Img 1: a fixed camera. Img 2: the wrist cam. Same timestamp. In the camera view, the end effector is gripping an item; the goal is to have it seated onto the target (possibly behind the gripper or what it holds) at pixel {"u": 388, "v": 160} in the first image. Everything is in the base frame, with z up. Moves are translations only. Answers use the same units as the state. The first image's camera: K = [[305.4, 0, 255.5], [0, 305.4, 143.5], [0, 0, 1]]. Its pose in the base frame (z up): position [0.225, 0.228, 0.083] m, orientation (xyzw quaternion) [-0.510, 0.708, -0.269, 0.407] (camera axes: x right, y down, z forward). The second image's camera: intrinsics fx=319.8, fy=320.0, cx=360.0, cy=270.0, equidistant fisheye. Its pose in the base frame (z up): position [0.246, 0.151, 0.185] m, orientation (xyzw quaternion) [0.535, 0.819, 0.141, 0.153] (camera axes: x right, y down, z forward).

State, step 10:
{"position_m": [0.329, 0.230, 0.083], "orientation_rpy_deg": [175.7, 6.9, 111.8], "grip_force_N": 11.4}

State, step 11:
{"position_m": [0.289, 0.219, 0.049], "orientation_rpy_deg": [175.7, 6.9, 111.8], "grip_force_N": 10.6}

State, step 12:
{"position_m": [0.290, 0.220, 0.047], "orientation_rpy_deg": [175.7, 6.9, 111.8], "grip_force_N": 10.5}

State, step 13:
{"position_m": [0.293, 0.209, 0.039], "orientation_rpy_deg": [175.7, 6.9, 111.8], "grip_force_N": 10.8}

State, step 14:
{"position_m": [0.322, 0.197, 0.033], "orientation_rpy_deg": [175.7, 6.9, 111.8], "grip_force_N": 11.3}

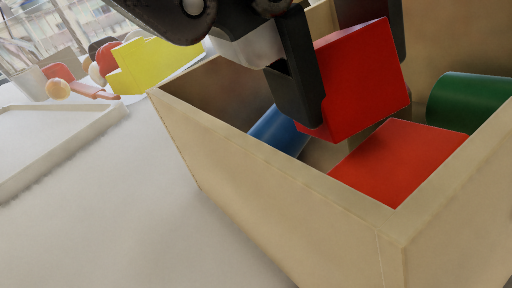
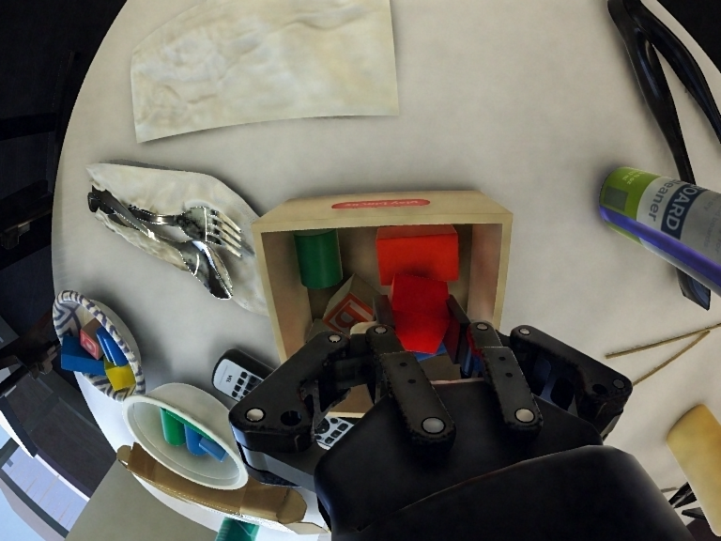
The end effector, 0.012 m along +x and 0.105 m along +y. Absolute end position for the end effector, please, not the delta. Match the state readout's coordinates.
[0.334, 0.302, 0.033]
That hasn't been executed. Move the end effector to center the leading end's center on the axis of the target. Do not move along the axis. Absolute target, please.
[0.306, 0.192, 0.033]
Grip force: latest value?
11.3 N
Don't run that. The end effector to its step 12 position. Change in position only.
[-0.032, 0.023, 0.014]
